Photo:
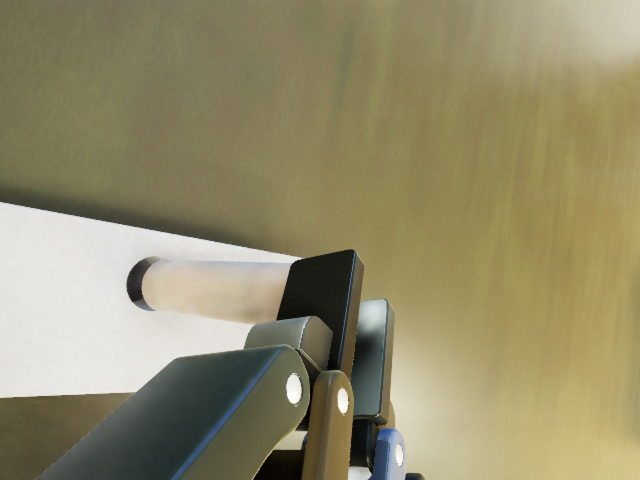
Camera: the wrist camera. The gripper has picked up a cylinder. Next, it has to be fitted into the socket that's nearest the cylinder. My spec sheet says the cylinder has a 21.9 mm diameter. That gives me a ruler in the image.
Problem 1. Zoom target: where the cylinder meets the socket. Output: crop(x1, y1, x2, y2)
crop(30, 170, 310, 450)
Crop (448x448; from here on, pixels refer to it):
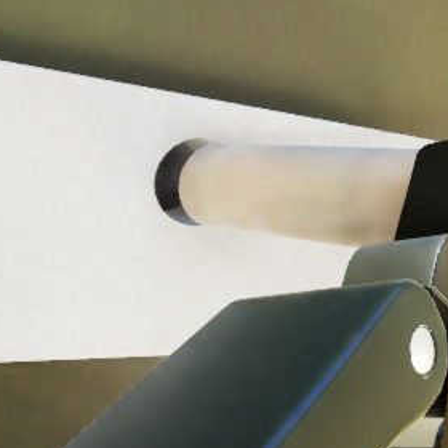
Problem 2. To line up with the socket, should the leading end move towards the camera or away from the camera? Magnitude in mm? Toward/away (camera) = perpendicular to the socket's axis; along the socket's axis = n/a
towards, 3.3 mm
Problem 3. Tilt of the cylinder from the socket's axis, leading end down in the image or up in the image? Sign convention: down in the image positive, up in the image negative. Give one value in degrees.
4
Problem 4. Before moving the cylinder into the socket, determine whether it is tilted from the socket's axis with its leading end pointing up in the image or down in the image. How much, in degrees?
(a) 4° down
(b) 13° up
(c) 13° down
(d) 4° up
a
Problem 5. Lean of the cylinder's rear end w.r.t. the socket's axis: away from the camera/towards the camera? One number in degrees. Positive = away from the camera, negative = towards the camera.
13
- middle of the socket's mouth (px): (199, 181)
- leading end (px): (216, 184)
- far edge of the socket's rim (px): (241, 190)
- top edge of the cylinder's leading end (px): (225, 143)
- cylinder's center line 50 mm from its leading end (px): (350, 196)
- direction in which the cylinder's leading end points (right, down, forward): [-0.80, 0.01, 0.59]
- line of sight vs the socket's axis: 20°
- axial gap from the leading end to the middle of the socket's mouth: 3.0 mm
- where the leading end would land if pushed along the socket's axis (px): (211, 183)
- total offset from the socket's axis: 3.3 mm
